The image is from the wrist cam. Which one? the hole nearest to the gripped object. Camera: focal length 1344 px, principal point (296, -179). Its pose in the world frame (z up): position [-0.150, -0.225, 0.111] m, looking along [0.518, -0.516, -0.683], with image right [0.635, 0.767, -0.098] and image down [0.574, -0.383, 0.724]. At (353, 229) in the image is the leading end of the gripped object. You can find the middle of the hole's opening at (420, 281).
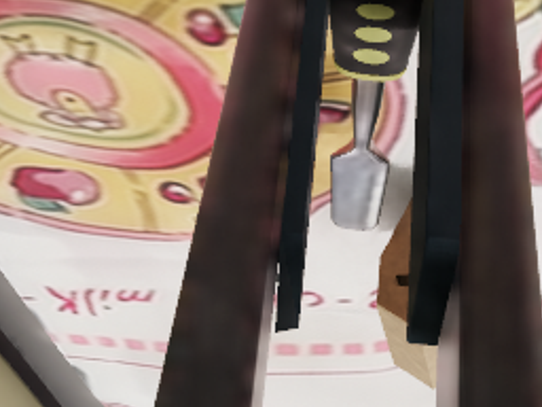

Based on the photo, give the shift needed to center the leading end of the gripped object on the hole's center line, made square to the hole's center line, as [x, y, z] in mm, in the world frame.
[4.4, 7.8, 2.6]
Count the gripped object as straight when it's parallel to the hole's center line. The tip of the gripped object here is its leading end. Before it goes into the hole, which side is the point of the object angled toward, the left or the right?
It's angled toward the left.
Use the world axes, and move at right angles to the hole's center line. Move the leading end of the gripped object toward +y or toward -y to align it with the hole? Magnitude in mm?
+y, 7.8 mm
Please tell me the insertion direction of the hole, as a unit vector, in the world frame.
[0.87, -0.49, 0.00]
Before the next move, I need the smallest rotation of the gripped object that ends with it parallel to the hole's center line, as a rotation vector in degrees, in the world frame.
[0, 0, 11]
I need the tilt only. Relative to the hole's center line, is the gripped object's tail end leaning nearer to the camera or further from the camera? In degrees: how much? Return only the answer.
Nearer, 3°
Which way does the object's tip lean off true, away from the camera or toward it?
Away
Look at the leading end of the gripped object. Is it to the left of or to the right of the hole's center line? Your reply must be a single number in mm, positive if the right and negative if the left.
-7.8
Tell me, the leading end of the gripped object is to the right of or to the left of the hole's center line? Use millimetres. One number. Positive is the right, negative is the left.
-7.8
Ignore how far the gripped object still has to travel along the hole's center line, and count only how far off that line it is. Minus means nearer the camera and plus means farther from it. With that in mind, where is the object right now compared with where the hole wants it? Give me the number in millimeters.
+5.1 mm
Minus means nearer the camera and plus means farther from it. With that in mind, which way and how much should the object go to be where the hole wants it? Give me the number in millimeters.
-5.1 mm
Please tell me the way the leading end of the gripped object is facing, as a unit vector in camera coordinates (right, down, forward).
[-0.02, 0.68, 0.73]
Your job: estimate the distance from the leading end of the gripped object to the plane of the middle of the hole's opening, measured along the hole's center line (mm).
11.6 mm
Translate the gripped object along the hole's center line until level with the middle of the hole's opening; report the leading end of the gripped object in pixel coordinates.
(364, 264)
